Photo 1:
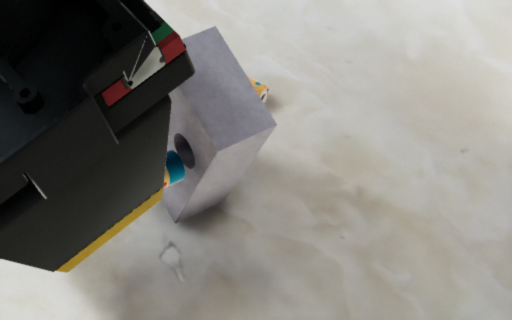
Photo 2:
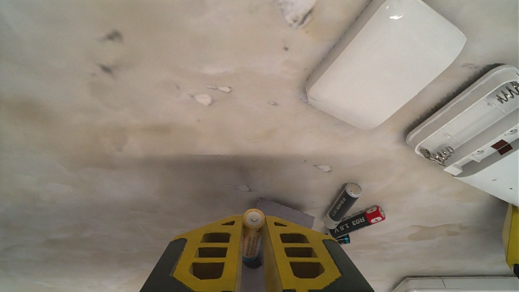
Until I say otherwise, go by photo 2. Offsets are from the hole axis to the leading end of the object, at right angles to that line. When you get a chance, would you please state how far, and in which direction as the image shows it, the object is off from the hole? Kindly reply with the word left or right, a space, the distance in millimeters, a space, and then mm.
left 3.1 mm

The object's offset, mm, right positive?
-3.1 mm

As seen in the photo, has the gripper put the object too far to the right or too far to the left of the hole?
It has put it too far to the left.

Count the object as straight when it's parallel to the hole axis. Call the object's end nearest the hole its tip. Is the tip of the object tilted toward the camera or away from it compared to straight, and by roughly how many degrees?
Away from the camera, 3°

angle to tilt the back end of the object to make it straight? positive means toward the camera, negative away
-3°
